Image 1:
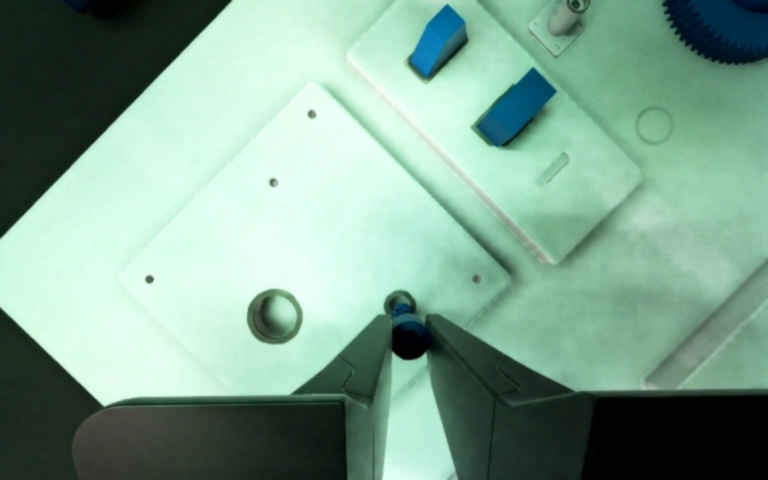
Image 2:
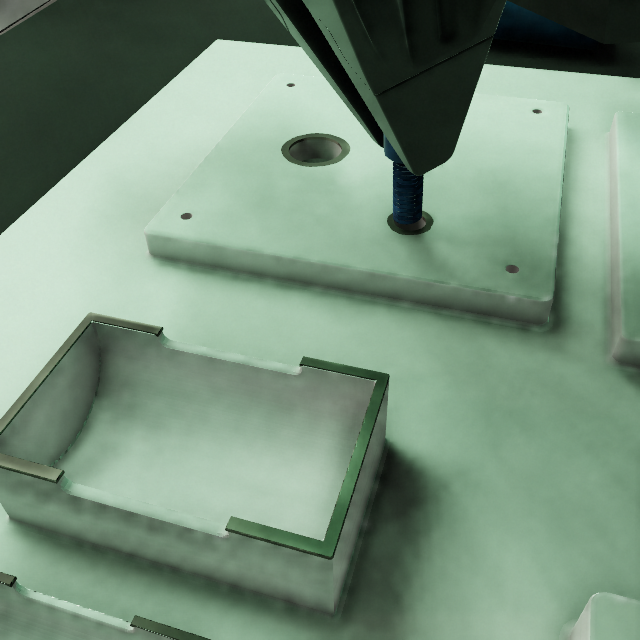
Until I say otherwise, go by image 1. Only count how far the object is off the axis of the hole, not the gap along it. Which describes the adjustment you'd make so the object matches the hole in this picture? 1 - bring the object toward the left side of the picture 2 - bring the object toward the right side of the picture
1
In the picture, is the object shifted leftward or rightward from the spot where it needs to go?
It's shifted rightward.
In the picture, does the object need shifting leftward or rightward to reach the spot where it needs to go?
It needs shifting leftward.
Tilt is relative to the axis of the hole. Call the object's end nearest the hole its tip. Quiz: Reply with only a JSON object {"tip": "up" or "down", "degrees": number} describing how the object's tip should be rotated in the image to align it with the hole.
{"tip": "down", "degrees": 3.6}
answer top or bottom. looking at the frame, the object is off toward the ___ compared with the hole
bottom
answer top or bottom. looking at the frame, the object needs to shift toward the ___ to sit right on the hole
top
